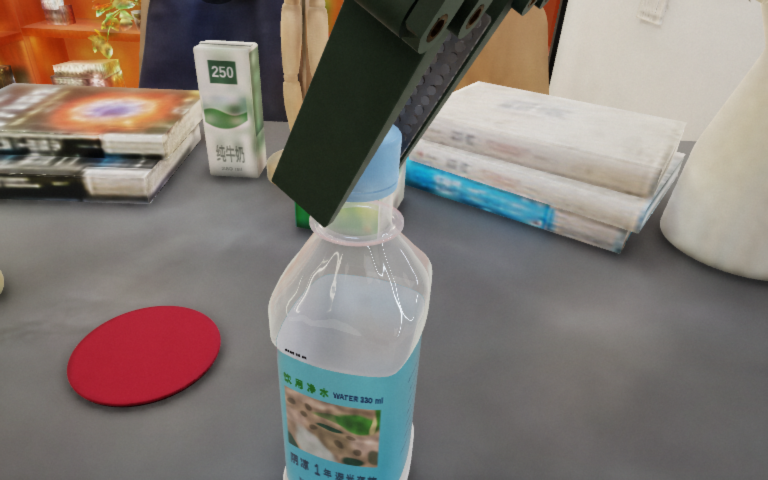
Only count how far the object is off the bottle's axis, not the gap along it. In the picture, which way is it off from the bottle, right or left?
left
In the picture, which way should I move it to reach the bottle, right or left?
right
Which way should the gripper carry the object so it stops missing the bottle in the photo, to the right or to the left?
It should carry it to the right.
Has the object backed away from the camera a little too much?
Yes
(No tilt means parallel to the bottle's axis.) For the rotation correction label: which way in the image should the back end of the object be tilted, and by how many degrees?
Left, 2°
